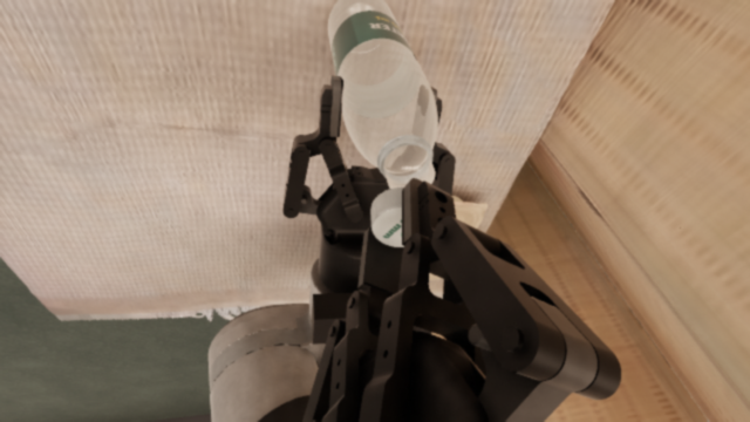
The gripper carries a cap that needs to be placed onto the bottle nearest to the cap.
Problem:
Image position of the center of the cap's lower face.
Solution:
x=401, y=209
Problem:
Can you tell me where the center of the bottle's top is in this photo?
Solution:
x=411, y=178
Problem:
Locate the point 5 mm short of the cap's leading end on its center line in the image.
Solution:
x=401, y=216
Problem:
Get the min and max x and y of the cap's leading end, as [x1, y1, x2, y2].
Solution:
[370, 186, 432, 229]
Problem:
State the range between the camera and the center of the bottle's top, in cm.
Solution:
19.6 cm
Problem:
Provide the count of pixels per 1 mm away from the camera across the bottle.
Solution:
1.4
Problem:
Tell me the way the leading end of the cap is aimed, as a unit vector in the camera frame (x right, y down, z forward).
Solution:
[0.01, -0.72, 0.70]
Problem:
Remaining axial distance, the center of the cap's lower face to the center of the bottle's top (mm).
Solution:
19.1 mm
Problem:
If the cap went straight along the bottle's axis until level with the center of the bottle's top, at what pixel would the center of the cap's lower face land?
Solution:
x=394, y=184
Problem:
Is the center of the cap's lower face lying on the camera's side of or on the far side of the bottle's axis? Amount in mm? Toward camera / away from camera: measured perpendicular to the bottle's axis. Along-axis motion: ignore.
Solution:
0.6 mm to the far side
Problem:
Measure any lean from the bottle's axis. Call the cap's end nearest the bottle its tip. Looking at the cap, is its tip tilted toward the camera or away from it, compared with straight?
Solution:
away
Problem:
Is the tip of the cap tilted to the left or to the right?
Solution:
The tip is tilted to the right.
